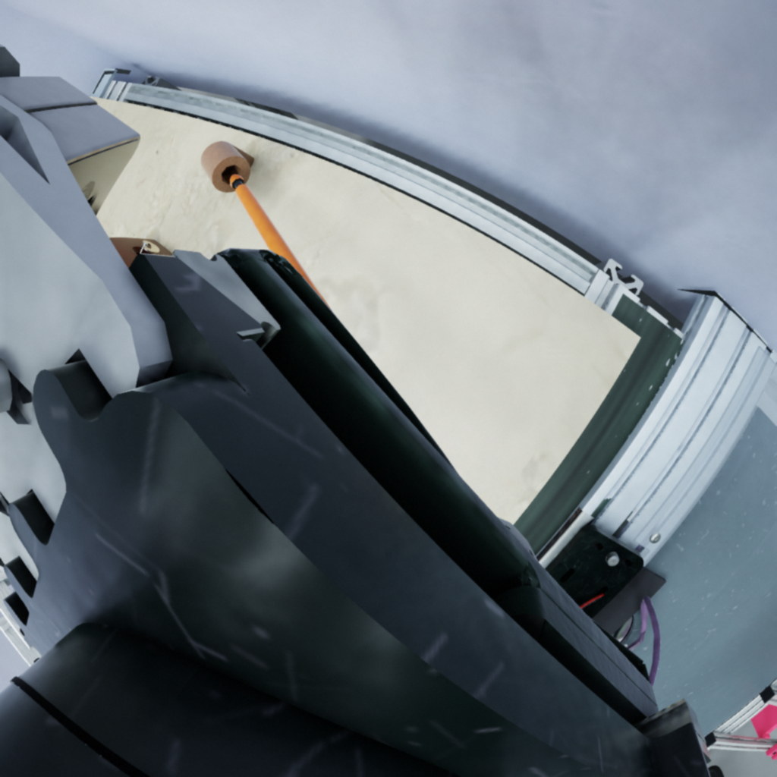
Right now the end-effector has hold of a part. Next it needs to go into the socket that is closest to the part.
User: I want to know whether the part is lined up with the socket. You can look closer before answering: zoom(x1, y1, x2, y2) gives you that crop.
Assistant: zoom(180, 140, 280, 240)
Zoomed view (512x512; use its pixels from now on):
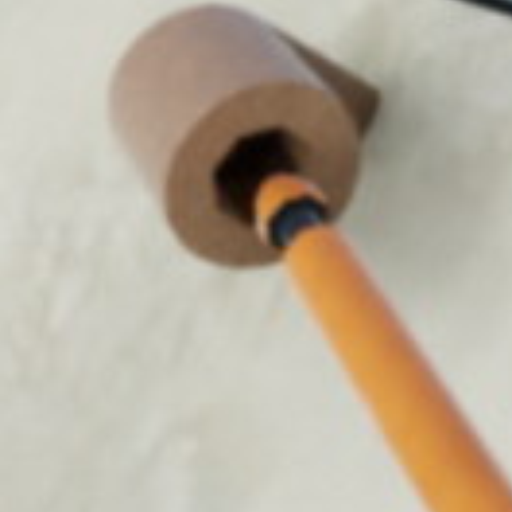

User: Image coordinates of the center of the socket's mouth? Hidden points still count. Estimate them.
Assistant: (264, 177)

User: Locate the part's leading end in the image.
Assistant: (273, 186)

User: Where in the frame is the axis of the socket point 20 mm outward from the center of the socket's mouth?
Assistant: (305, 230)

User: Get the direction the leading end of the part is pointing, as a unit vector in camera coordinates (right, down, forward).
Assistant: [-0.52, -0.76, 0.40]

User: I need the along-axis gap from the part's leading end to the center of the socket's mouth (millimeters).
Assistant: 3.9

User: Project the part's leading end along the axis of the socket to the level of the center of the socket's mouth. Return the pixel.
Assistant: (266, 176)

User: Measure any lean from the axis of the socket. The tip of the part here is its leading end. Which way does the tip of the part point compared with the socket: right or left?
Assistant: Right
